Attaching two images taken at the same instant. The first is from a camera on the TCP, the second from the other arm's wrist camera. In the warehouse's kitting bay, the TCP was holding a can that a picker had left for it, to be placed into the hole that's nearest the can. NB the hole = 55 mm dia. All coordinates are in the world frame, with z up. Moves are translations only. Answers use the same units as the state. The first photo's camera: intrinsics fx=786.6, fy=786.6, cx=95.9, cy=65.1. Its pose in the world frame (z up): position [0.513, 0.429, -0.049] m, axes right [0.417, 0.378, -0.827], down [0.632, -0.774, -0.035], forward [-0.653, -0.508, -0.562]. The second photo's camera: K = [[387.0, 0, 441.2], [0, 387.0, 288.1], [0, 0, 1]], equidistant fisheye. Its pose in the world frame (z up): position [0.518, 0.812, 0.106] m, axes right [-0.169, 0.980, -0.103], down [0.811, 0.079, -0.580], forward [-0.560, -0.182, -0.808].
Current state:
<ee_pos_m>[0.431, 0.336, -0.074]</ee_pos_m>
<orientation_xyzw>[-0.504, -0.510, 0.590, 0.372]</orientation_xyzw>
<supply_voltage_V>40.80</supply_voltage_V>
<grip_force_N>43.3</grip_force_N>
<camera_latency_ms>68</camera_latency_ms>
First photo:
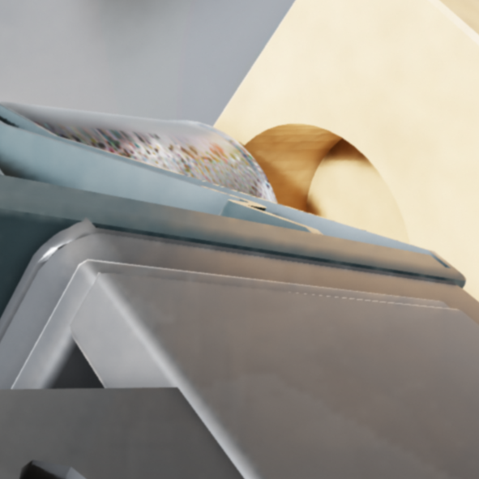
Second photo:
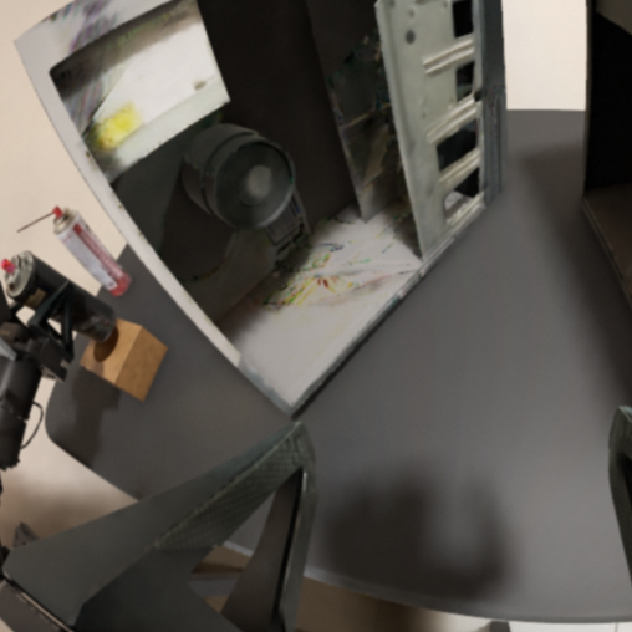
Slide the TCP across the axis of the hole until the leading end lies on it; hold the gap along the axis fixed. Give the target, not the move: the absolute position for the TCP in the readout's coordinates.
[0.453, 0.353, -0.074]
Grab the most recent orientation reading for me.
[-0.504, -0.510, 0.590, 0.372]
